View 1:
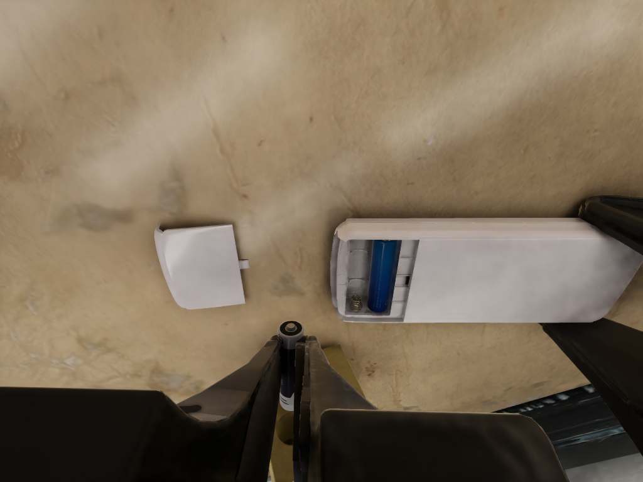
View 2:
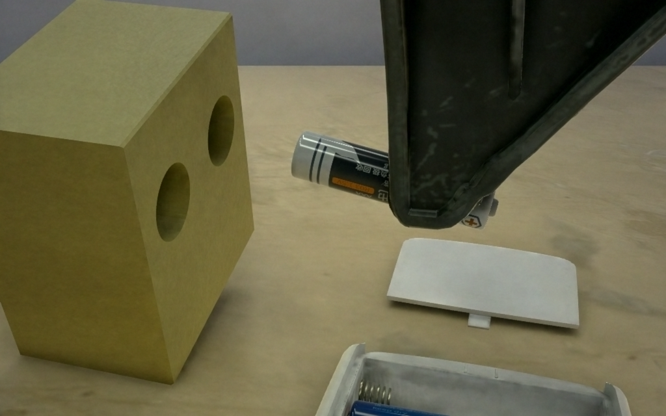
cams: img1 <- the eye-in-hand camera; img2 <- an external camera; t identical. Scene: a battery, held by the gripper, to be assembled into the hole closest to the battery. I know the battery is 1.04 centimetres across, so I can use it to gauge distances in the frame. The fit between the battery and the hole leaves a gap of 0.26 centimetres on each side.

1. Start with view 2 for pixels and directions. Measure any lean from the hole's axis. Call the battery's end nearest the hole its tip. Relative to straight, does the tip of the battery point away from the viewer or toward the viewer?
toward

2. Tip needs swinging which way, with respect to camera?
Away from the camera.

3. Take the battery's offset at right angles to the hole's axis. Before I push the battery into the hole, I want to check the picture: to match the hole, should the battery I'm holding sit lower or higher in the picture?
higher

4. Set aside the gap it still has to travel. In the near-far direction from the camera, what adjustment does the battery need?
Move it nearer the camera.

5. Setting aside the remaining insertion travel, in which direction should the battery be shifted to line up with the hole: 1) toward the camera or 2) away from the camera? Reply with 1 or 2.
1

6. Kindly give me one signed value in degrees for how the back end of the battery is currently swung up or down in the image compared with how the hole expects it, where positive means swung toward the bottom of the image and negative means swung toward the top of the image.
+8°
